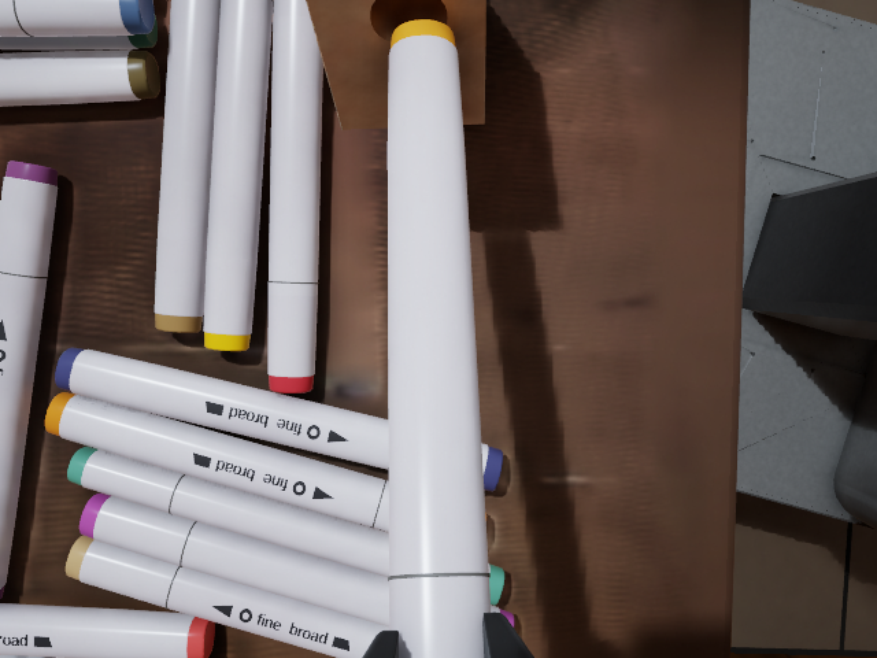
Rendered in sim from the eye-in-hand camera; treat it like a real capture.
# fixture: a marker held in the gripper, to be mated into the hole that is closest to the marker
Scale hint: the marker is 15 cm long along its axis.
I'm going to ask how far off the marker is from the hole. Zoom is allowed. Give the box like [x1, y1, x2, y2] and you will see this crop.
[270, 0, 610, 340]
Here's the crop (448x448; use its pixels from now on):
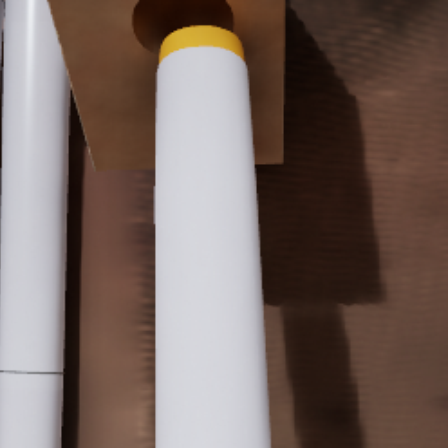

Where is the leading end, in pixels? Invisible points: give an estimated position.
(201, 52)

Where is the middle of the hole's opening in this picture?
(183, 24)

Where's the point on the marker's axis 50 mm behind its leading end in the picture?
(208, 305)

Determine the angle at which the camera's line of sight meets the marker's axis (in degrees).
44°

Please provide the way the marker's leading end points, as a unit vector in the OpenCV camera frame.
[-0.03, -0.92, 0.39]

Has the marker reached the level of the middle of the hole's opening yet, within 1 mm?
Yes

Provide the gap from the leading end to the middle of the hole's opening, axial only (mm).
0.7 mm

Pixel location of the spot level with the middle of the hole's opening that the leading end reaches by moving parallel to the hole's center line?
(201, 48)

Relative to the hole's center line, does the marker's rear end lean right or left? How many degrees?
Right, 1°

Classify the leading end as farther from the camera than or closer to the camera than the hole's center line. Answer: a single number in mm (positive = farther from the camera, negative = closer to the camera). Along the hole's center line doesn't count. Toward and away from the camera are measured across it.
5.2

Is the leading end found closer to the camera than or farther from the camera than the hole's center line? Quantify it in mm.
Farther, 5.2 mm

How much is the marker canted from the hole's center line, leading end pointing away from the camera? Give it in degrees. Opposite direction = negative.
0

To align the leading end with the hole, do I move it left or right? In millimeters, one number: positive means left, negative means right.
3.1

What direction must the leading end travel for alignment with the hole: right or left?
Left
